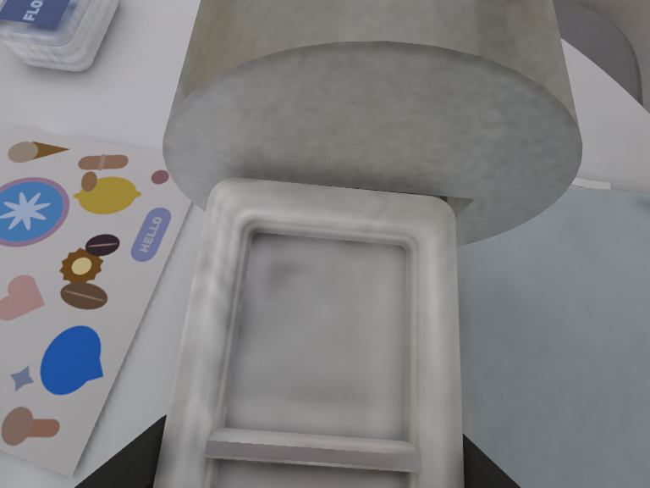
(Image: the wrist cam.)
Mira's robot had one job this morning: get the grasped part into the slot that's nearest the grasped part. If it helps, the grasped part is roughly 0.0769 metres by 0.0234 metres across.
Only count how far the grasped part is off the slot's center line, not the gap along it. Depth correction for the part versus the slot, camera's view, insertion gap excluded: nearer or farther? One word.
farther
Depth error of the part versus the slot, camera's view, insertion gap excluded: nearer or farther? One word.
nearer
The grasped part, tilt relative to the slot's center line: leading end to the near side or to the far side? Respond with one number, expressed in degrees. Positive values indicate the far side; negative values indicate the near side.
-2.6
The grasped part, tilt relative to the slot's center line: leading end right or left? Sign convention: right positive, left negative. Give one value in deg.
0.4
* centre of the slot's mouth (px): (357, 204)
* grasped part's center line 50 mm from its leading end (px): (320, 351)
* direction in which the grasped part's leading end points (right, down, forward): [0.08, -0.96, 0.27]
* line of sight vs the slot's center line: 64.4°
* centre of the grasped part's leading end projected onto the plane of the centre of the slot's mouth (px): (333, 188)
